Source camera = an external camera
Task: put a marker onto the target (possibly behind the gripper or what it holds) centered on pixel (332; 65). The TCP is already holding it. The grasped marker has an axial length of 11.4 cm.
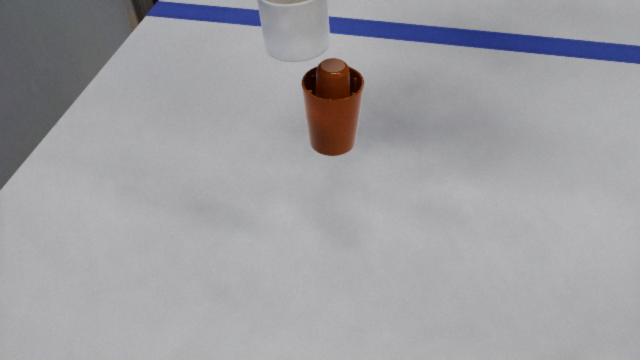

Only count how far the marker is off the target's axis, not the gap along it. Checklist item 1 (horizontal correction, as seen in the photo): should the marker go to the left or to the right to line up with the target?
Right

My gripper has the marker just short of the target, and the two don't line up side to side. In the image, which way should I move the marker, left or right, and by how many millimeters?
Right, 10 mm

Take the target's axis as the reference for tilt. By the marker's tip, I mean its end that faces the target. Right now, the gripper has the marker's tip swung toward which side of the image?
Right

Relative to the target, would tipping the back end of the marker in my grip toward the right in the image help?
Yes

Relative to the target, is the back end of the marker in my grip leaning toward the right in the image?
No

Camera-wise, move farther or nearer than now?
Nearer
